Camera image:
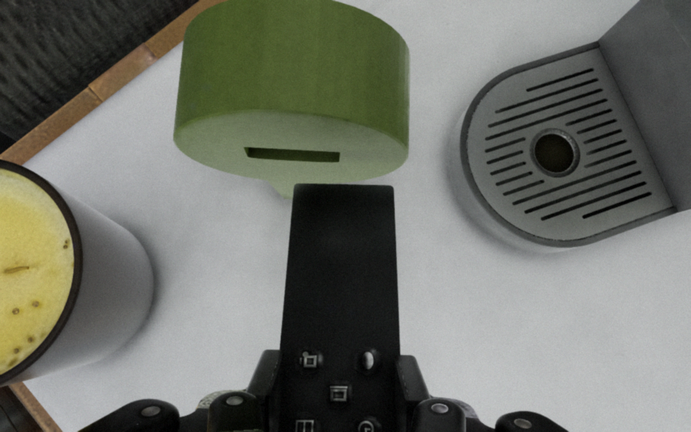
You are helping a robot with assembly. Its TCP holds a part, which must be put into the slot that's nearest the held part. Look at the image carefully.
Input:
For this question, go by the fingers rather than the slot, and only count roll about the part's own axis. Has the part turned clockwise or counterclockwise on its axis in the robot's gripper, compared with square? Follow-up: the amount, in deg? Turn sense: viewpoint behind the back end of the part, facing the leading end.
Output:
counterclockwise, 1.0°

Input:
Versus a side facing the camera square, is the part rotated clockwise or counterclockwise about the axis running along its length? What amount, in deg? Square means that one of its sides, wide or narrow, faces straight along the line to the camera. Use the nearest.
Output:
counterclockwise, 0.8°

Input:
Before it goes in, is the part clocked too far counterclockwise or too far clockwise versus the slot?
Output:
counterclockwise

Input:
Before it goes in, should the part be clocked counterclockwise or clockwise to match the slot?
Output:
clockwise

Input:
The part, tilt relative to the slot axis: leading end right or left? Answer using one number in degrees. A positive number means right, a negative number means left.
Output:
0.3

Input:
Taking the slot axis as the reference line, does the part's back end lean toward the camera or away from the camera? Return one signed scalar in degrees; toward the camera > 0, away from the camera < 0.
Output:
21.3

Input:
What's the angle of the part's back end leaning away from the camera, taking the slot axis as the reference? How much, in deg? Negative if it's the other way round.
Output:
-21.3

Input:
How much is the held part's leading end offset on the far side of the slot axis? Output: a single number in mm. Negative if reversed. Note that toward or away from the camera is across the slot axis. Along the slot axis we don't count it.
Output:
-10.7

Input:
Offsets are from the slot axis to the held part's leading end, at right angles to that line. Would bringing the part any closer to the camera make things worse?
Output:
Yes
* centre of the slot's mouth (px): [292, 155]
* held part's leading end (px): [343, 194]
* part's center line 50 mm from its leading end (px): [340, 312]
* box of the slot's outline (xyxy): [243, 146, 340, 163]
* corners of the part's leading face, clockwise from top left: [293, 182], [393, 184], [390, 205], [296, 203]
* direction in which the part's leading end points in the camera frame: [0.02, -0.85, 0.53]
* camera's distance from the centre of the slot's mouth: 22.7 cm
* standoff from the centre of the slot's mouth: 18.2 mm
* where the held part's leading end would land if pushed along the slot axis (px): [345, 150]
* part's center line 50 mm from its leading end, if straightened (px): [338, 322]
